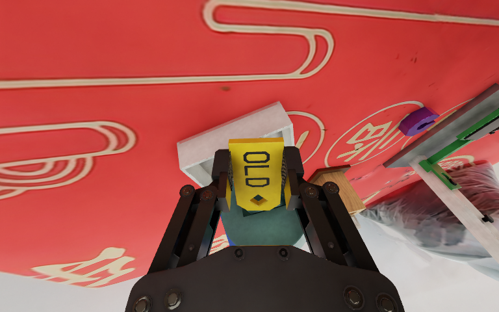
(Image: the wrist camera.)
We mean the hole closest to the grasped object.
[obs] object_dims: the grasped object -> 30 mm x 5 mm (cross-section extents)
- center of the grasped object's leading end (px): (258, 207)

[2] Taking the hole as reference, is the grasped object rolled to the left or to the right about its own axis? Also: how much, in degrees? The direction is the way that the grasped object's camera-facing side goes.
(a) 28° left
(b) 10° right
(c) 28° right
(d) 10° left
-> d

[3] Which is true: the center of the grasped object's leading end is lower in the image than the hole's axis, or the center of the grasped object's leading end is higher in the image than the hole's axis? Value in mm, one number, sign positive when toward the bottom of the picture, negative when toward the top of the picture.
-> 3.9

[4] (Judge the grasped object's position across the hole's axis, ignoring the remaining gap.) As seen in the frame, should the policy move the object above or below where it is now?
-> Above
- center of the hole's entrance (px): (263, 205)
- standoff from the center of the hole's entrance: 8.6 mm
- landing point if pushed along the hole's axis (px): (261, 210)
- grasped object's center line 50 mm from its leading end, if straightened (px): (237, 181)

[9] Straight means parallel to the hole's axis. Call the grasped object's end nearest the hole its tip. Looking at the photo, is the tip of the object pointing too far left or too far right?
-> It's pointing too far left.

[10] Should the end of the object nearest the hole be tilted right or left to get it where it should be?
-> right
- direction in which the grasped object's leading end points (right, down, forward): [0.05, 0.78, 0.62]

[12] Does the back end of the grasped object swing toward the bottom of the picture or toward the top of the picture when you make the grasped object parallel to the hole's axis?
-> down

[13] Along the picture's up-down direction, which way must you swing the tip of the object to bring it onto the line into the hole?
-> Upward
